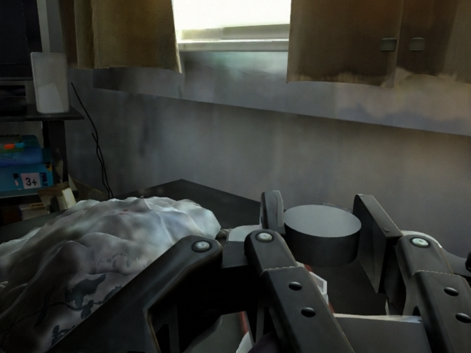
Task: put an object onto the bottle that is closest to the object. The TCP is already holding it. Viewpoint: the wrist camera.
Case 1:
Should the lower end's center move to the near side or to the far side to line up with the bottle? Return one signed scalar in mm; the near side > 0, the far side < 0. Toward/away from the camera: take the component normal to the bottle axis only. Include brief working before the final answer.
Lower end at x=318, y=247, bottle at x=299, y=283
Gap along the axis ≈ 20.4 mm
Pushed straight on, it lands at x=313, y=293
Its miss has a component of 8.2 px to the near side
Scale that way ≈ 1.26 px/mm
Offset = 8.2 / 1.26 = 6.5 mm
Answer: -6.5
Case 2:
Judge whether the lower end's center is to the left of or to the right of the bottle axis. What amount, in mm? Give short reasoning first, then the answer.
Lower end at x=318, y=247, bottle at x=299, y=283
Gap along the axis ≈ 20.4 mm
Pushed straight on, it lands at x=313, y=293
Its miss has a component of 15.6 px right
Scale that way ≈ 2.47 px/mm
Offset = 15.6 / 2.47 = 6.3 mm
Answer: 6.3 mm right
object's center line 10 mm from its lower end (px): x=320, y=224
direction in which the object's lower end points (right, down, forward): [-0.02, 0.95, 0.32]
